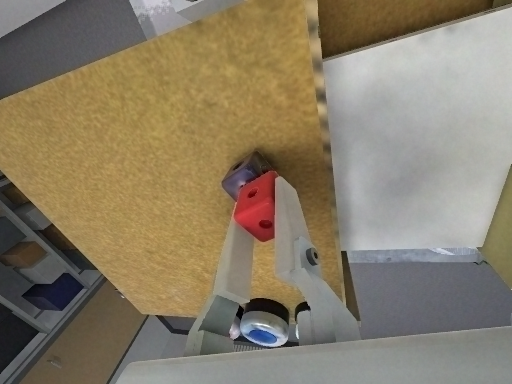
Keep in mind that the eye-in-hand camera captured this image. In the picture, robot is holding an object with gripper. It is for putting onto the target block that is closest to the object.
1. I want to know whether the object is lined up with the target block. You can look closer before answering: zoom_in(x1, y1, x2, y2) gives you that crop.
zoom_in(170, 80, 340, 250)
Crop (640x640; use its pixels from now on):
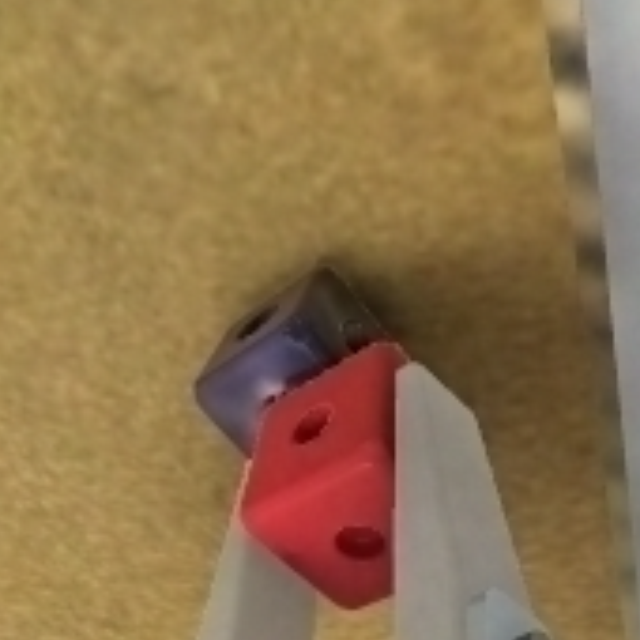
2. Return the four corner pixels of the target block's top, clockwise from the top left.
[184, 397], [293, 324], [390, 439], [279, 497]
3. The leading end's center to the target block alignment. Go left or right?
left
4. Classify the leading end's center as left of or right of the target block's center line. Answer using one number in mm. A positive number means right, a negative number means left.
17.6
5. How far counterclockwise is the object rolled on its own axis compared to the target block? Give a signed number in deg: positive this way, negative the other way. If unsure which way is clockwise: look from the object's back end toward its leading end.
-1
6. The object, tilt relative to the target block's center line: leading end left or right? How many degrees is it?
left, 7°
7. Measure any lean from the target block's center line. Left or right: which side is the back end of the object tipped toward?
Right
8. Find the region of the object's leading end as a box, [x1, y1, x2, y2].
[262, 330, 483, 496]
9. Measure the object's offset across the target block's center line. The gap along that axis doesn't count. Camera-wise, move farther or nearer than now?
Farther
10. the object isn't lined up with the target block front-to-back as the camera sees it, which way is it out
forward, toward the camera
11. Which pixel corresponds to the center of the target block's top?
[285, 417]
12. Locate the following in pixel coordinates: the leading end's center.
[372, 420]
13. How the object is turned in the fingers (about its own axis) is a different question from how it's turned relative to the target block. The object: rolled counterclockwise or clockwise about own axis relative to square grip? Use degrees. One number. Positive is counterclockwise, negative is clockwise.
-2
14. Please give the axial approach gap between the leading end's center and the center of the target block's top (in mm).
4.7 mm
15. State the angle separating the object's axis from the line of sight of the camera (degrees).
41°
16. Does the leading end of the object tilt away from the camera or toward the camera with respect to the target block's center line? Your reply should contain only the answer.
toward
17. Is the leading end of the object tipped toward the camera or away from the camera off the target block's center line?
toward
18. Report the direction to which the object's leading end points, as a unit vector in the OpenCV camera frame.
[0.11, -0.66, 0.75]
